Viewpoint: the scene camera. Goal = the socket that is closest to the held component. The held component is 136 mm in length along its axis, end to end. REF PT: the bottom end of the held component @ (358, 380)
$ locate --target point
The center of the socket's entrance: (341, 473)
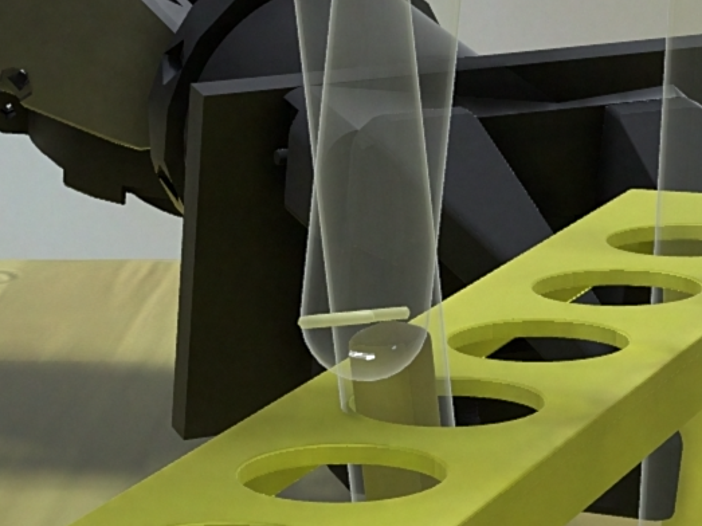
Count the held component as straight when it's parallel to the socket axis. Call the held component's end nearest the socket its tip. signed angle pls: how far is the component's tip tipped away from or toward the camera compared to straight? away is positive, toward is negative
-8.7°
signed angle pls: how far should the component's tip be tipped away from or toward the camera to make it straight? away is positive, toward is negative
+8.7°
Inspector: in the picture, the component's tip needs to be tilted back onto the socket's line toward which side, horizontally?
Right
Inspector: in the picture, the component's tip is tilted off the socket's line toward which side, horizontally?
Left
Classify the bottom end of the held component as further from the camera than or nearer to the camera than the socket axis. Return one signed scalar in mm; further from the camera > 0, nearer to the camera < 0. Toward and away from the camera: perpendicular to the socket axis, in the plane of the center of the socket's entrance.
+1.8
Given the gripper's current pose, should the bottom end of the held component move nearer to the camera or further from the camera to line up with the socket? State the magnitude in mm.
nearer, 1.8 mm
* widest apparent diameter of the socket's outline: 210 px
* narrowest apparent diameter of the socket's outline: 60 px
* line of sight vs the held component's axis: 84.0 deg
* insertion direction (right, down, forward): [0.02, 0.97, 0.24]
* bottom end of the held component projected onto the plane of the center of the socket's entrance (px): (359, 468)
